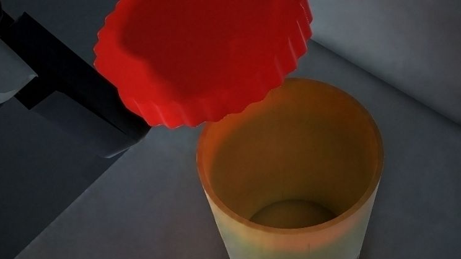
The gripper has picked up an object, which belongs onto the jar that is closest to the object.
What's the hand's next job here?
Tilt the object's upper end 12.6° right and 8.7° towards the camera, pivoting on its lower end. Shift the object 17 mm right and 16 mm towards the camera. Then slide it straight on.
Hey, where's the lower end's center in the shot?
[207, 45]
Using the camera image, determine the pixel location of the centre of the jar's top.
[289, 150]
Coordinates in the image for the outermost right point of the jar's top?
[383, 140]
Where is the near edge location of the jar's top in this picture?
[300, 234]
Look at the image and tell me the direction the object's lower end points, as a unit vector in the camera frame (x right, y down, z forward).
[0.31, 0.64, 0.70]
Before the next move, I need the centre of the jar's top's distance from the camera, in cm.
21.8 cm
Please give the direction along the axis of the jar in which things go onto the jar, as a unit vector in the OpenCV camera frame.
[0.09, 0.56, 0.82]
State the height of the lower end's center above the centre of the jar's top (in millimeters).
24
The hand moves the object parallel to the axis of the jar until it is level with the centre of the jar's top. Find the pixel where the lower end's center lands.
[216, 106]
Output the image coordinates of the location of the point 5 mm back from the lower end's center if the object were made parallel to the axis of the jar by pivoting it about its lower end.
[204, 31]
